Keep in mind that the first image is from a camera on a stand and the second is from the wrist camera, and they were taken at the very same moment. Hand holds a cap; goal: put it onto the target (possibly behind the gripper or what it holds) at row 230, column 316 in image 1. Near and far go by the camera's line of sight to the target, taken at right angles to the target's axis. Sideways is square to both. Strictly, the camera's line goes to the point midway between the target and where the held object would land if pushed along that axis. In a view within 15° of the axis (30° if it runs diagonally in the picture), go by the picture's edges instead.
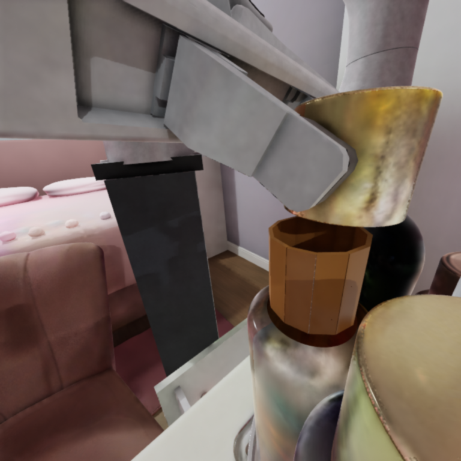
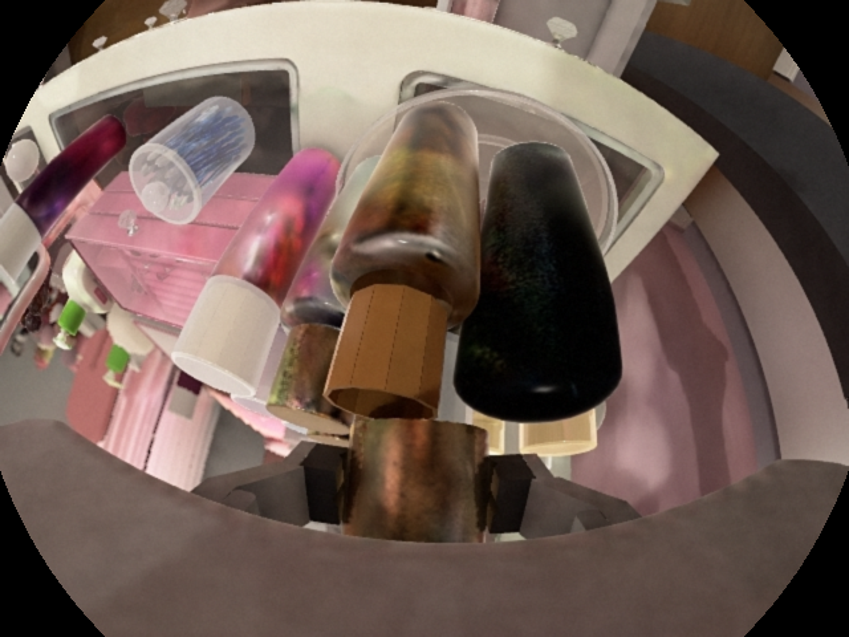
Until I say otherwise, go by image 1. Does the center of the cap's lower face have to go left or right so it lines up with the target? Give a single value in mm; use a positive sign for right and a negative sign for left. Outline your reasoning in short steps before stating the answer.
Leading end at (337, 209), target at (316, 230)
Gap along the axis ≈ 5.2 mm
Pushed straight on, it lands at (335, 221)
Its miss has a component of 18.4 px right
Scale that way ≈ 2.94 px/mm
Offset = 18.4 / 2.94 = 6.3 mm
Answer: -6.3
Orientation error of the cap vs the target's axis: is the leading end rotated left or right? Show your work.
Leading end at (337, 209)
30 mm back along its center line: (354, 120)
If it were straight, that would be at (349, 120)
The difference has a component of 5.3 px right
At about 3.59 px/mm, that's 5.3 / 3.59 = 1.5 mm
Its rear end leans asin(1.5 / 30) = 3° that way, so its leading end points left
Answer: left
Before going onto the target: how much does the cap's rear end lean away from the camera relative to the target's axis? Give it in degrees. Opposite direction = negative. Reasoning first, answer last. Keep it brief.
If it were straight, the cap would be seen about 73° from end-on
It's seen about 76° from end-on
Its rear end leans 76 - 73 = 3° away from the camera, so its leading end points towards the camera
Answer: 3
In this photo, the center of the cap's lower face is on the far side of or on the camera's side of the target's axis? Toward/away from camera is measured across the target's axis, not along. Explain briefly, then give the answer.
Image 1: leading end at (337, 209), target at (316, 230)
Image 2: leading end at (420, 433), target at (380, 408)
Let g be the gap along the axis, d the offset away from image 1's camera, and s the offset to the right in image 1
s ≈ 6.3 mm
In image 1 it looks 8.9 mm out along the axis: 0.92 g + 0.39 d - 0.02 s = 8.9
In image 2 it looks 12.5 mm across the axis (right is positive): 0.91 d + 0.41 s = 12.5
Solving: g = 5.2 mm, d = 10.9 mm
Answer: far side
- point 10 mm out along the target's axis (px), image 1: (318, 203)
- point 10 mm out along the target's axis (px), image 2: (375, 441)
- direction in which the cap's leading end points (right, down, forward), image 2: [0.05, -0.86, 0.52]
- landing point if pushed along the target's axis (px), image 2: (422, 416)
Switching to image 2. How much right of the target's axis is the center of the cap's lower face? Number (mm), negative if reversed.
12.3
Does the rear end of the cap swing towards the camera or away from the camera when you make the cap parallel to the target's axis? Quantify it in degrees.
towards, 2 degrees
